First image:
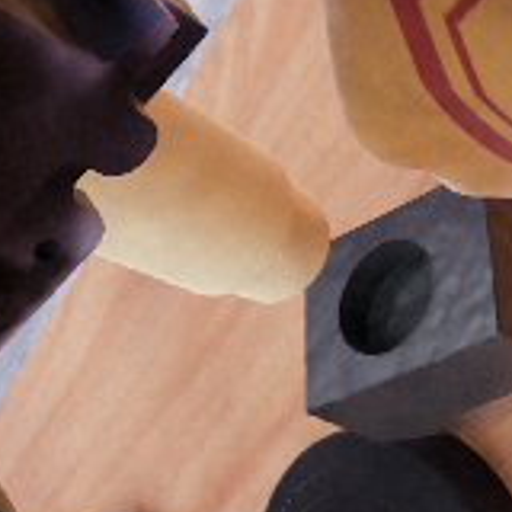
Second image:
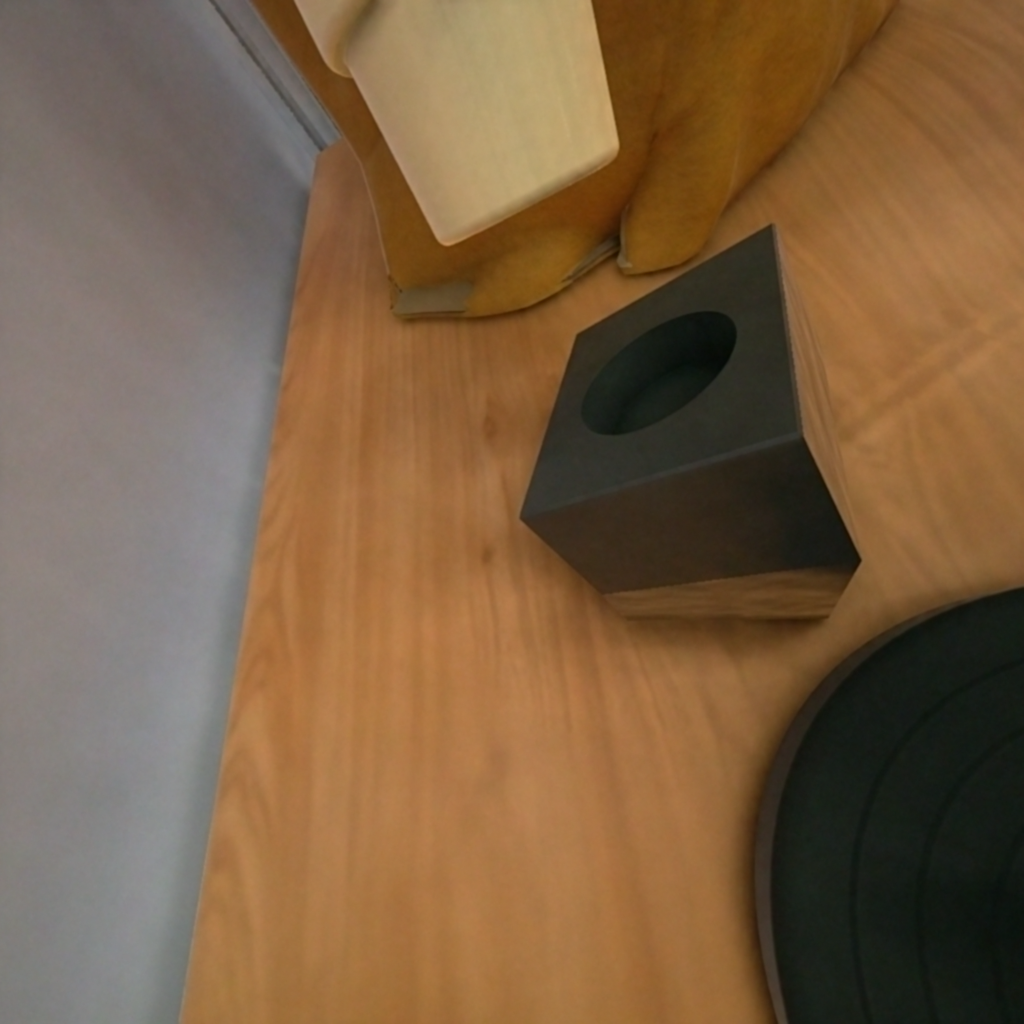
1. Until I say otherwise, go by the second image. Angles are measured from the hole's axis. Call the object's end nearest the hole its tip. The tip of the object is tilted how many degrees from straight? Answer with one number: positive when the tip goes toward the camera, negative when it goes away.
+7°

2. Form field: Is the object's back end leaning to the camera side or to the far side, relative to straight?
The back end leans 7° to the far side.

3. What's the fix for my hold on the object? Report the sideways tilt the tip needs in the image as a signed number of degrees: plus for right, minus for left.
15°

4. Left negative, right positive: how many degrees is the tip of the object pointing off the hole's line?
-15°

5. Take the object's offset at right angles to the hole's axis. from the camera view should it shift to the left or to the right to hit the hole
to the right

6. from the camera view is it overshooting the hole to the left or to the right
to the left

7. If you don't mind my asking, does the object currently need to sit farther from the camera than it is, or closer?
farther

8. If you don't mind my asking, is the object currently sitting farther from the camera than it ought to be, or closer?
closer

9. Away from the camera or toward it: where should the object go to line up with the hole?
Away from it
